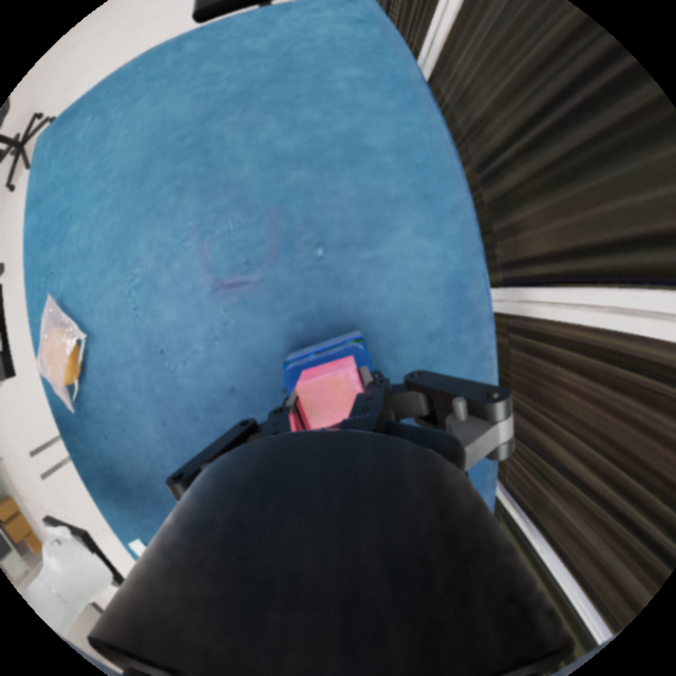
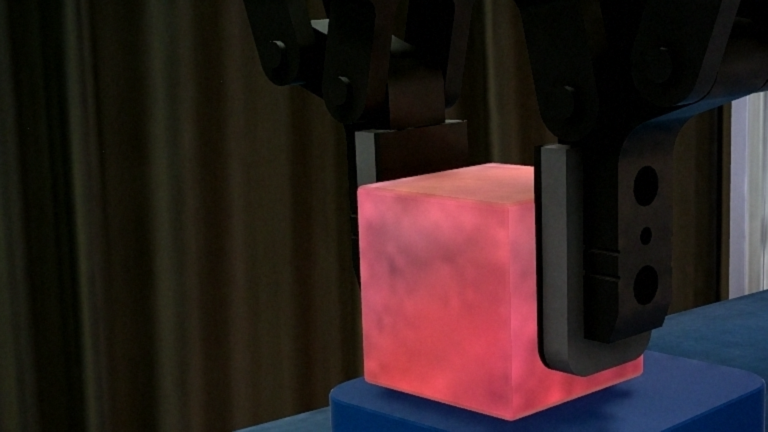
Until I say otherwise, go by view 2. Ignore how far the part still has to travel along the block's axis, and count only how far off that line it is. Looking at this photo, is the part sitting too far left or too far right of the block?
It's sitting too far left.
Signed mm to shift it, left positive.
-7.7 mm
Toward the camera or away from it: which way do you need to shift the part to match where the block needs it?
Away
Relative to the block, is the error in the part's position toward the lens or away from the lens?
Toward the lens
